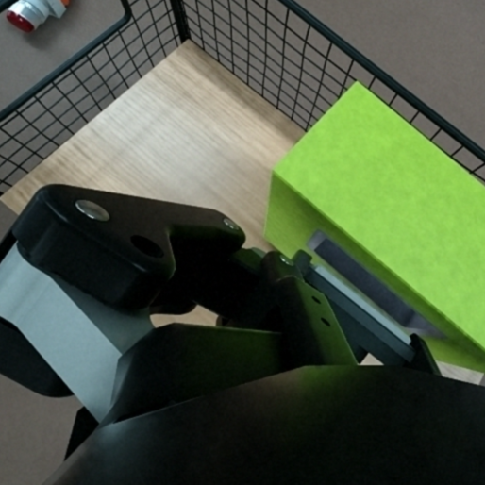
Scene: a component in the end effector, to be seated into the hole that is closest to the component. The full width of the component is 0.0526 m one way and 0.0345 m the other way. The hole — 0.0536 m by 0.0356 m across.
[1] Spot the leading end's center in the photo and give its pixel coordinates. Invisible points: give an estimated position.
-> (361, 296)
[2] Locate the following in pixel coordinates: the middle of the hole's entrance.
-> (368, 286)
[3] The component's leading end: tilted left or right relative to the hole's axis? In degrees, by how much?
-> right, 1°
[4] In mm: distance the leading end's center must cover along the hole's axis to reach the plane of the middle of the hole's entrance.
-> 6.1 mm
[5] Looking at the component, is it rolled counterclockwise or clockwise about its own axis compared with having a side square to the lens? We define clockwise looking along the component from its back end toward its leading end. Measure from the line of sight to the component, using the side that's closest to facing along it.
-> clockwise
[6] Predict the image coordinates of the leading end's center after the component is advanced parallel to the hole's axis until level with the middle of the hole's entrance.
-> (370, 284)
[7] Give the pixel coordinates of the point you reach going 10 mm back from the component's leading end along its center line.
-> (345, 317)
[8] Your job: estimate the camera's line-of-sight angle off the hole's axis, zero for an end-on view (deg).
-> 78°
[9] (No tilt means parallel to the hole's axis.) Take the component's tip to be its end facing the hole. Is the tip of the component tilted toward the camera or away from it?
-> toward
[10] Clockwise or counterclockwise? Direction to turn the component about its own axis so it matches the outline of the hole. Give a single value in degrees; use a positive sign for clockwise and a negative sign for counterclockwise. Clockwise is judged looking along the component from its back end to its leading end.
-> -1
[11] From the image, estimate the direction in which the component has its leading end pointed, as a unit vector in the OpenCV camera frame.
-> [0.62, -0.77, 0.12]
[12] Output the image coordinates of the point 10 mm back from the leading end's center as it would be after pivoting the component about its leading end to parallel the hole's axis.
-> (345, 317)
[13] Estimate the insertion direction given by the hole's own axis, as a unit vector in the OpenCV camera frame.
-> [0.62, -0.72, 0.32]
